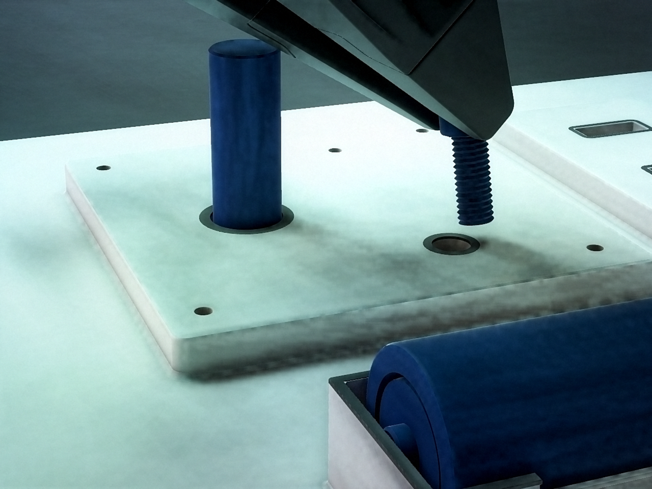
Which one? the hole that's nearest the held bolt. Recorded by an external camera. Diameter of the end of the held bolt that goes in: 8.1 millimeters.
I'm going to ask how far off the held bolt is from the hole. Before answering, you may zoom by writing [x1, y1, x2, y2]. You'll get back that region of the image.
[390, 100, 580, 290]
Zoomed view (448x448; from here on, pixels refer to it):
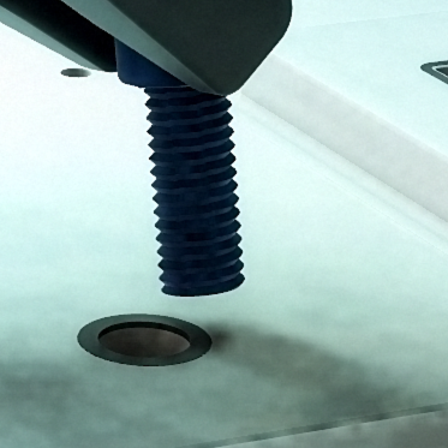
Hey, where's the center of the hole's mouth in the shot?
(144, 339)
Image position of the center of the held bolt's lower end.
(202, 286)
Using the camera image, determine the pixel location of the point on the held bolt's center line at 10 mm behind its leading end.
(194, 183)
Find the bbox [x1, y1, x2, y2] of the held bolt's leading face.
[159, 276, 245, 296]
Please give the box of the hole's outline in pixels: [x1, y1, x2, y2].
[98, 321, 190, 357]
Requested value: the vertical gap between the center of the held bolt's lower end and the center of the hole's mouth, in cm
0.43
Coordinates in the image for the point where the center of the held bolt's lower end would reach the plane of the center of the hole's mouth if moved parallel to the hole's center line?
(200, 327)
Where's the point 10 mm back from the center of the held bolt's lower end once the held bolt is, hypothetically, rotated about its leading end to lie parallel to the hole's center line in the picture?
(207, 187)
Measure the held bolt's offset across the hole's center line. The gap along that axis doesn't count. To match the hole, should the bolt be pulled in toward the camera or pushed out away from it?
Pulled in
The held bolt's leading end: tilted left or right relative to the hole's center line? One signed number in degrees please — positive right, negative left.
+7.2
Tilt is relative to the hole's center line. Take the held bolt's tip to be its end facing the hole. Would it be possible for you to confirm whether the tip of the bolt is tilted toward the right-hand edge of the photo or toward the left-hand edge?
It is tilted toward the right-hand edge.
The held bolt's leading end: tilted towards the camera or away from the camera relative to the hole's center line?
Towards
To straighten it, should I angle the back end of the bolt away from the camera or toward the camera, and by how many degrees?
Toward the camera, 8.3 degrees
